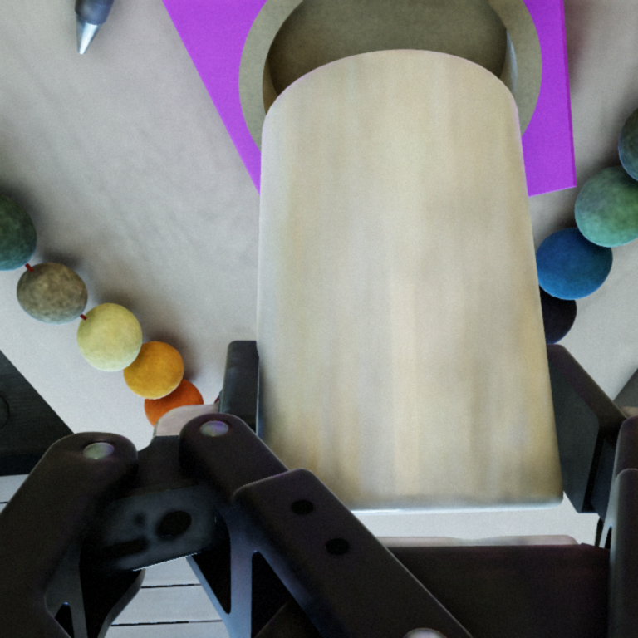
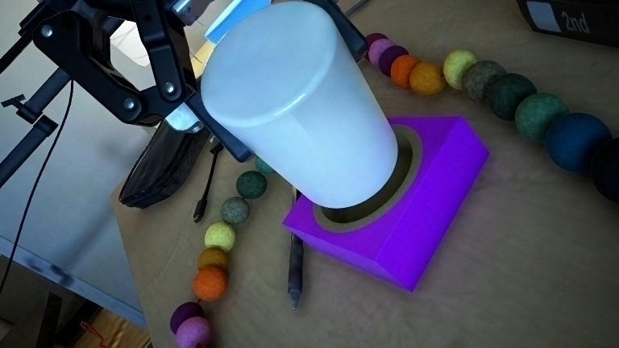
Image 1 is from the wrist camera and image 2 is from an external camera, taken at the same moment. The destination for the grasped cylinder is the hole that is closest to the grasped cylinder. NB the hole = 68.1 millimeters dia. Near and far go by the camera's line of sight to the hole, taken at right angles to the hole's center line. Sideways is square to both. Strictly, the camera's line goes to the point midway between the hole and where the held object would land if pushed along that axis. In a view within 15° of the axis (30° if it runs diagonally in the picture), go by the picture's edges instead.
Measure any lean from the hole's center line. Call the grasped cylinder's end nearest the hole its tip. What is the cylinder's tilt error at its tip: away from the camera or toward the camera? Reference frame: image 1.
The tip is off by 23.4° toward the camera.
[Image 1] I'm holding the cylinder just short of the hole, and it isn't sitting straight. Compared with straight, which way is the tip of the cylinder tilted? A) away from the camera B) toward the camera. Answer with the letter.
B
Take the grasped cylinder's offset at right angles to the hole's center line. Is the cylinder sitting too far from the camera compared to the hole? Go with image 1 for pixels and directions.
No
